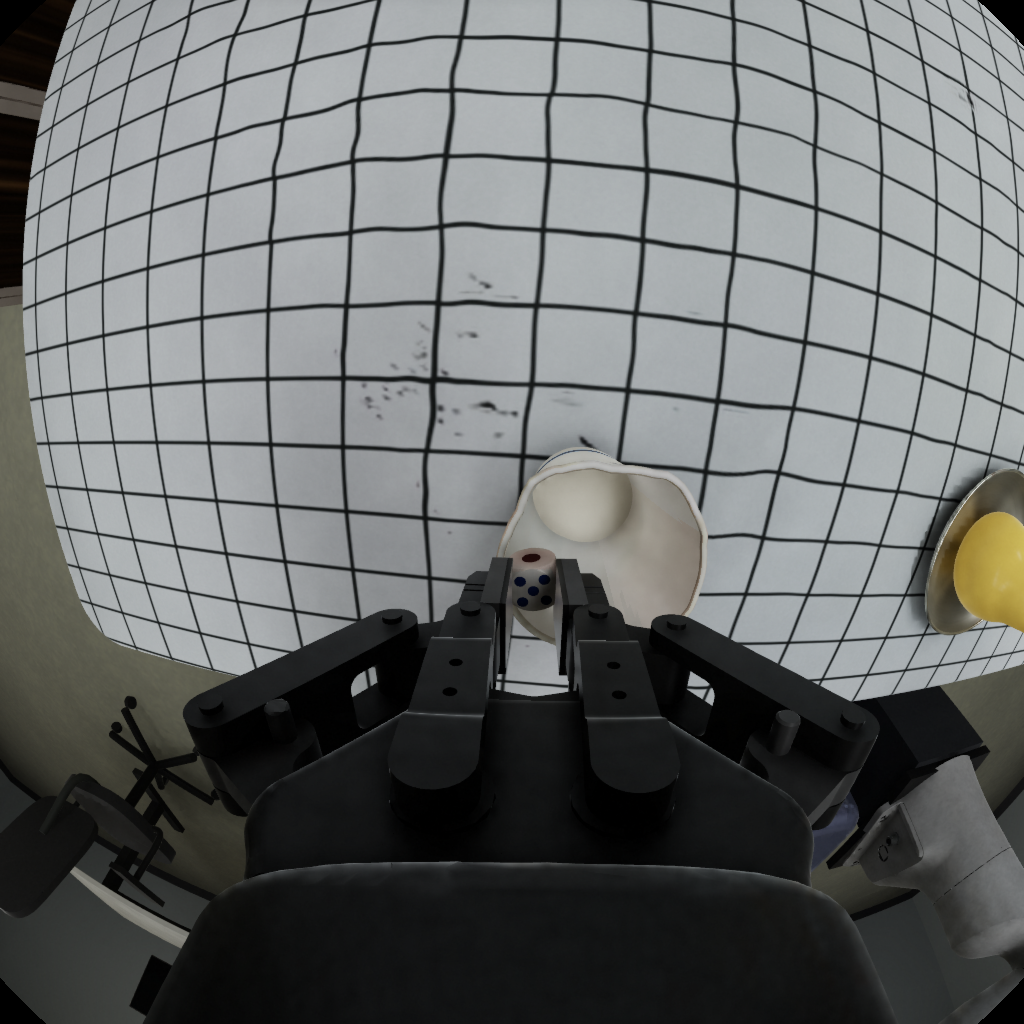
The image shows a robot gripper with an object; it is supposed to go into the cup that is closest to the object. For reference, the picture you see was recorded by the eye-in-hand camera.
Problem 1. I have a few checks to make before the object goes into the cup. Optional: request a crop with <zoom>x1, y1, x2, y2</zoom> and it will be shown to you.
<zoom>260, 240, 880, 860</zoom>
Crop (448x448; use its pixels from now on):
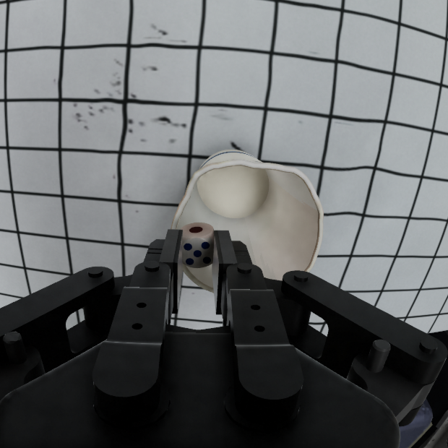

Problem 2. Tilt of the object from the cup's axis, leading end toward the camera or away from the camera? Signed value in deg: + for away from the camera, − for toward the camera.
1

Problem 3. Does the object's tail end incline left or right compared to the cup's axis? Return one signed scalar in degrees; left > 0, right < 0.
0

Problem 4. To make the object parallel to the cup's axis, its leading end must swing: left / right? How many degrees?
0°

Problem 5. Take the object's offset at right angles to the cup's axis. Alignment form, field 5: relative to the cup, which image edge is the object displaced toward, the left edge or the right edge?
Left edge

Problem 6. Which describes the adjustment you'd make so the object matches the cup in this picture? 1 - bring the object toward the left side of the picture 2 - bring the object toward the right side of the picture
2

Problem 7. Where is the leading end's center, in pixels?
(197, 236)

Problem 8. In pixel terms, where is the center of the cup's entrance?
(252, 233)

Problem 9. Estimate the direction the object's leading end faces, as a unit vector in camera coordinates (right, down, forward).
[0.05, -0.37, 0.93]

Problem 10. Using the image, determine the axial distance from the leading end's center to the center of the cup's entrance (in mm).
1.0 mm

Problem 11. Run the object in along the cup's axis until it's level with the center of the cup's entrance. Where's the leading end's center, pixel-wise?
(197, 235)
